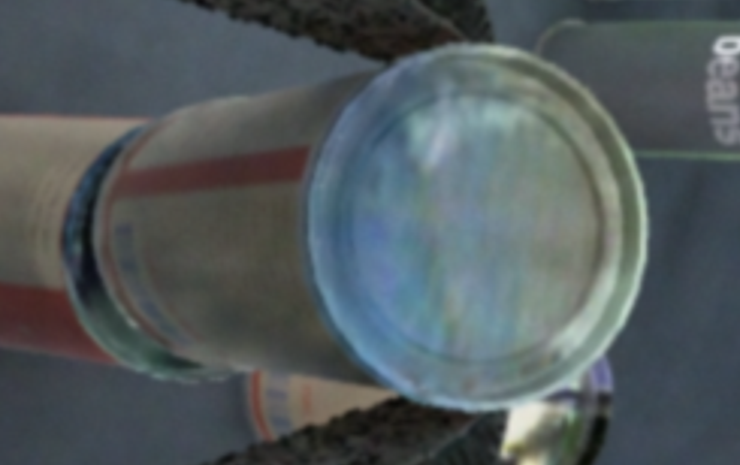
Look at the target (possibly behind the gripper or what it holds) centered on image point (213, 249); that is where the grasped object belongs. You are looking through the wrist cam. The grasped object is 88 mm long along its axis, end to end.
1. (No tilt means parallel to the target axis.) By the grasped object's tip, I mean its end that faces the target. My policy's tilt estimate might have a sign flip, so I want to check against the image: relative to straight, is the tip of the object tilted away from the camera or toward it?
The tip is tilted away from the camera.

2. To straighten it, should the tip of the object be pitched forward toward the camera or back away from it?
The tip should be pitched forward toward the camera.

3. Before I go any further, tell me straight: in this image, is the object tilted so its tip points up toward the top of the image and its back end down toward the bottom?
No

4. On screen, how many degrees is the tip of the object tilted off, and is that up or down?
2°, down

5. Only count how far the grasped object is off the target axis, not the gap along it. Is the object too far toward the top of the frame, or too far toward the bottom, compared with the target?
Too far toward the top

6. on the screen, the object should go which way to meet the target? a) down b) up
a
